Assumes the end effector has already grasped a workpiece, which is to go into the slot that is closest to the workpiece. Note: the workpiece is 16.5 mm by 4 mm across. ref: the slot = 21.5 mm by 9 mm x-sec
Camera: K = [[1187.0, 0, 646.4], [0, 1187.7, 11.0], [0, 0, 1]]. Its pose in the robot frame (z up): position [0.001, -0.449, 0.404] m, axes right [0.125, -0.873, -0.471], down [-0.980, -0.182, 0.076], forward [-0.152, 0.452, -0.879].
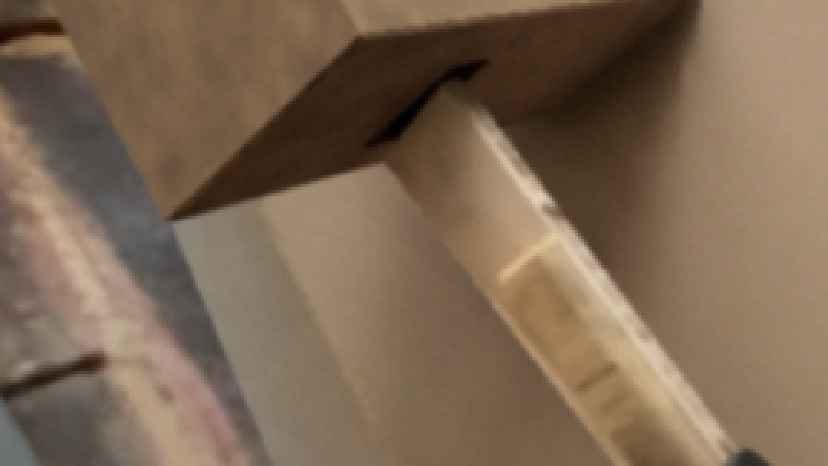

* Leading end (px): (417, 112)
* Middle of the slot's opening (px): (426, 104)
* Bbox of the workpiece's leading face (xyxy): [376, 74, 460, 150]
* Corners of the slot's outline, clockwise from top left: (359, 149), (454, 66), (493, 58), (401, 138)
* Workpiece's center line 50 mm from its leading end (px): (648, 410)
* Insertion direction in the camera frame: [-0.54, -0.81, 0.22]
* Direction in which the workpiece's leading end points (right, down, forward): [-0.63, -0.76, 0.15]
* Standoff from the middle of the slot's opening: 2.0 mm
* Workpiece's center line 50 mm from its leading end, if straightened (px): (612, 439)
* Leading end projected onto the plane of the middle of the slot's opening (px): (410, 100)
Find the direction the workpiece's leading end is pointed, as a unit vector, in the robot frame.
[0.64, 0.76, 0.10]
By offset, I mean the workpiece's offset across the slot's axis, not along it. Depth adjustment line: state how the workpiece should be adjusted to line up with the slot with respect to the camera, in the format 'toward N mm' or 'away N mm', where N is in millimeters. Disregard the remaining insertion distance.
away 6.1 mm
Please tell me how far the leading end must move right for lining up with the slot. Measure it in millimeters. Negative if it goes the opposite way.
1.6
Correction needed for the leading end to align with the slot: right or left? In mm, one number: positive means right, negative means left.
1.6
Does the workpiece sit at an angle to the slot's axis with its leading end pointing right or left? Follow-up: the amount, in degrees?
Left, 7°
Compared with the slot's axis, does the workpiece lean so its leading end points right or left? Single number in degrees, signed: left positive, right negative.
7
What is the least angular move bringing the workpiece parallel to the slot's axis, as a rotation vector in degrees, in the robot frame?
[-4, 4, -4]
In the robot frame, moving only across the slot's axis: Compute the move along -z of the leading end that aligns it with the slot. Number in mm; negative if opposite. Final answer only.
5.8
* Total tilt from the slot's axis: 7°
